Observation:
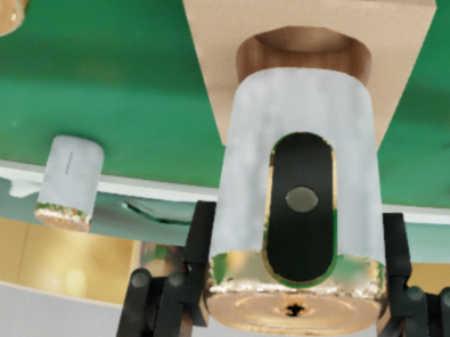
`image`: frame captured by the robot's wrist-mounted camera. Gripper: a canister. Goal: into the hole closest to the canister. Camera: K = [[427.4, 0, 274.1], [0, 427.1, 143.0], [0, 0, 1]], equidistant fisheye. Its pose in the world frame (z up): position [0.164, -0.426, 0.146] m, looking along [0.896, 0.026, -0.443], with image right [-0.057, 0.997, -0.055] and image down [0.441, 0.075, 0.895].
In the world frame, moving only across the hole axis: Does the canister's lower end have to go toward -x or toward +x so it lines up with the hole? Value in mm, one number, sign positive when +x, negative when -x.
0
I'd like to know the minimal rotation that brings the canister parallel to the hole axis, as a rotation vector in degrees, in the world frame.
[-1, 11, 0]
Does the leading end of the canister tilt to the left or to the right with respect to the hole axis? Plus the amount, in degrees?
0°
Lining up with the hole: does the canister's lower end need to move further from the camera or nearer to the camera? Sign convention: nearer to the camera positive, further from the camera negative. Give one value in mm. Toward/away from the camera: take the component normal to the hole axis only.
0
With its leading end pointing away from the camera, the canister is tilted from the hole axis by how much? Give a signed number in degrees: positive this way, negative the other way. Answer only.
11
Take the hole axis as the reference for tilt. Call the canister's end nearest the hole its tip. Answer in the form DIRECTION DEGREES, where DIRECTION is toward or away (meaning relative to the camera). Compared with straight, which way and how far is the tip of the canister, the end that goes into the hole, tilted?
away 11
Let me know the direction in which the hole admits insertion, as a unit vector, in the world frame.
[0.00, 0.00, -1.00]
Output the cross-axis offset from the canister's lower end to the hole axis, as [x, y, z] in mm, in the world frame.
[-0.2, 0.1, 0.0]
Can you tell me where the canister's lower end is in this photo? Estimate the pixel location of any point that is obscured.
(301, 115)
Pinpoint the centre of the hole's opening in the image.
(303, 74)
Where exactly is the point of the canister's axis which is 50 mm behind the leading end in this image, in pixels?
(297, 240)
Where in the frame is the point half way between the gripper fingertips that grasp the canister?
(297, 234)
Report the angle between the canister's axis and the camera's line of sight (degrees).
48°
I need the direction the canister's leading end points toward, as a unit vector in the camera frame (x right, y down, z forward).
[0.06, -0.79, 0.61]
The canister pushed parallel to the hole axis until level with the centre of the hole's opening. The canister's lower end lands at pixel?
(302, 75)
